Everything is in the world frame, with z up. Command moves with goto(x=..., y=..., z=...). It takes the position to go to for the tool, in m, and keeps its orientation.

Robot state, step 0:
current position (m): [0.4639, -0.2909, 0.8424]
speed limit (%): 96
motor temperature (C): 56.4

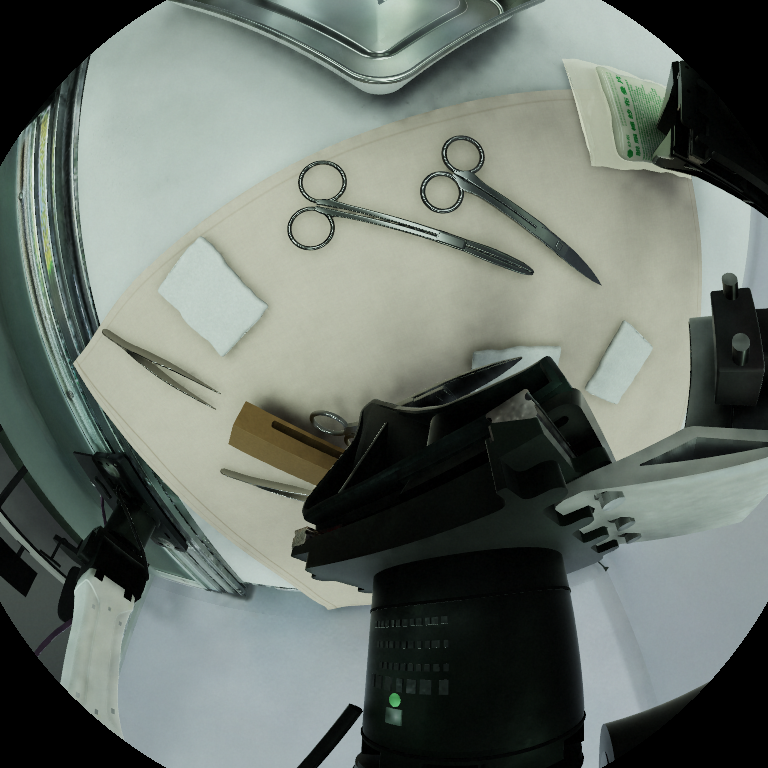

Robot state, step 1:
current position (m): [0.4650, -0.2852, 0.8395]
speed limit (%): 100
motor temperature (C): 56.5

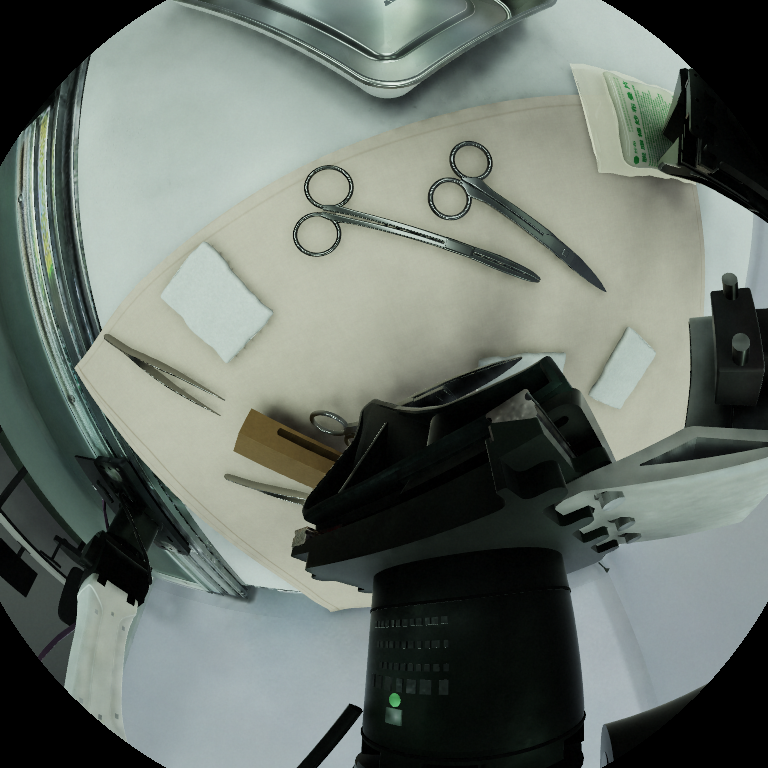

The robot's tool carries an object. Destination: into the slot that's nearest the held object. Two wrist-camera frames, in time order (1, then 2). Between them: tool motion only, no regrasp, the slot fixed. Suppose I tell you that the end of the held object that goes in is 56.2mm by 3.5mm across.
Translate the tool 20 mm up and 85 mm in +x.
goto(x=0.5500, y=-0.2852, z=0.8595)

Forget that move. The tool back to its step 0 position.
goto(x=0.4639, y=-0.2909, z=0.8424)
